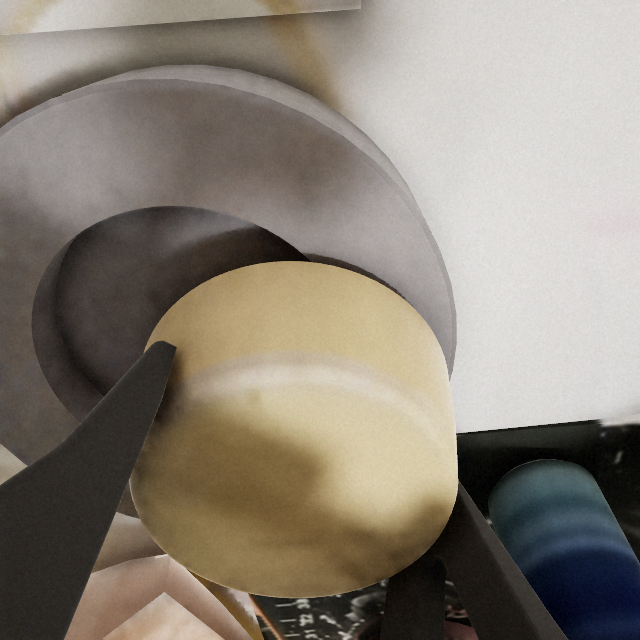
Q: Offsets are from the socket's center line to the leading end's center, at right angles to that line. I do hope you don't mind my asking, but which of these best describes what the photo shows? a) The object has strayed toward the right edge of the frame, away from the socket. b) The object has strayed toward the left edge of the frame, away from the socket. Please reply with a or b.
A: a
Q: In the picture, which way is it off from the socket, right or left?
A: right
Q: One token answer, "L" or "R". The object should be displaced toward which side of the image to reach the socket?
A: L
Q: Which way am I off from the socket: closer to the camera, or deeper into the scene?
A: Deeper into the scene.
